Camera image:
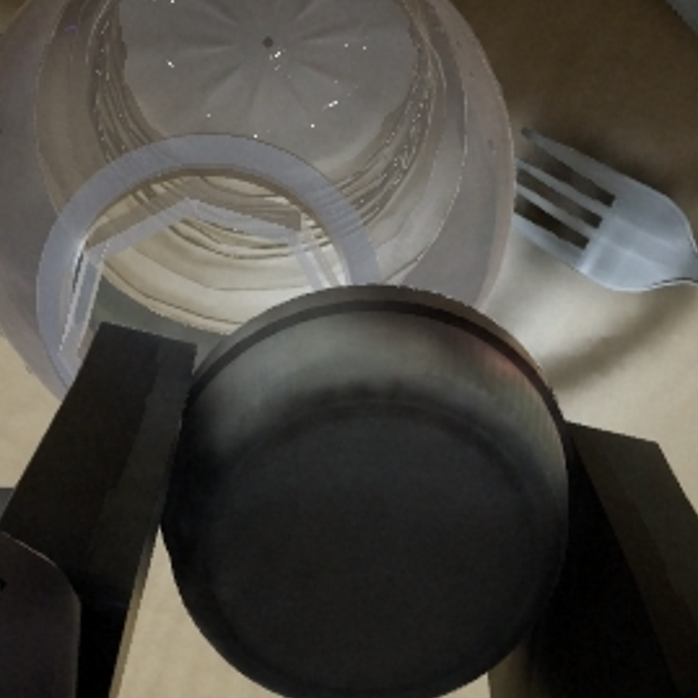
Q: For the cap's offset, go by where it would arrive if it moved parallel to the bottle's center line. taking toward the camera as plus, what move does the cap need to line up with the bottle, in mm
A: +4 mm
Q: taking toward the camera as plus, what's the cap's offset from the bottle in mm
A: -4 mm
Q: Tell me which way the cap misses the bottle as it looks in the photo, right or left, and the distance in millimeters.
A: Right, 13 millimeters
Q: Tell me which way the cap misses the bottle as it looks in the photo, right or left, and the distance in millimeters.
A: Right, 13 millimeters
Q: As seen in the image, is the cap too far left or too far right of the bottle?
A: Too far right
